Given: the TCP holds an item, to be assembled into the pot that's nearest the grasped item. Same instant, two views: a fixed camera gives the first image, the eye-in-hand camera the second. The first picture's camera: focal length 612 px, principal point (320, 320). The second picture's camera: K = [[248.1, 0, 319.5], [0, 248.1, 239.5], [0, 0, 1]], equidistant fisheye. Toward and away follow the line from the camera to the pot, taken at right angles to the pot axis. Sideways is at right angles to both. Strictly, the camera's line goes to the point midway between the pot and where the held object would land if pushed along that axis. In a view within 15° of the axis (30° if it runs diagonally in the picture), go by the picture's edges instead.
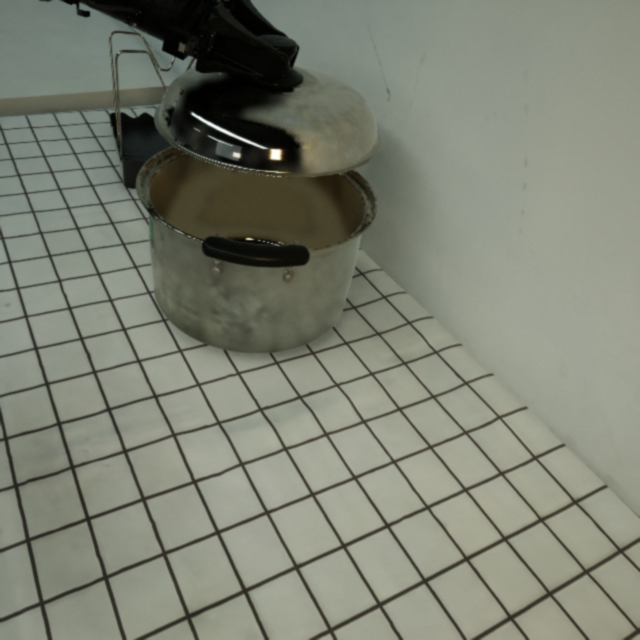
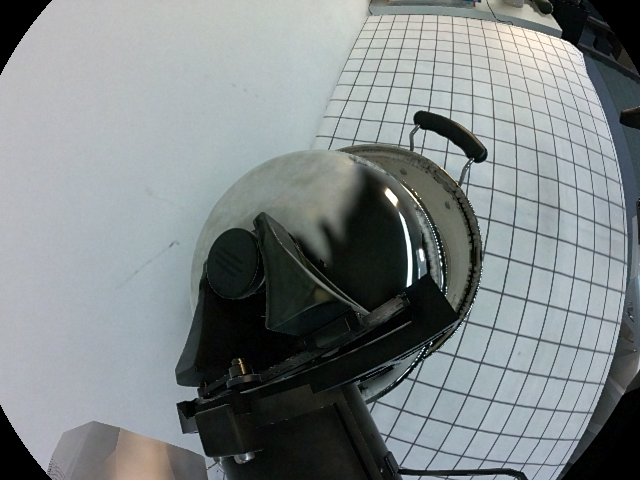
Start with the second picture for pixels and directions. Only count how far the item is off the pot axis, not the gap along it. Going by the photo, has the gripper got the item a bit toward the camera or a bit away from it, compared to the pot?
A bit away from the camera, 19.2 mm.
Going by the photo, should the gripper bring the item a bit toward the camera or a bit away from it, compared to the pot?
A bit toward the camera, 19.2 mm.
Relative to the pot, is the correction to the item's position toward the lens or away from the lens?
Toward the lens
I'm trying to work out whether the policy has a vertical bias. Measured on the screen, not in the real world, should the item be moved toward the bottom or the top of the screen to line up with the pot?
Top
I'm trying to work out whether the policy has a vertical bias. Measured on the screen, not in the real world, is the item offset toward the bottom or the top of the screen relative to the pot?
Bottom
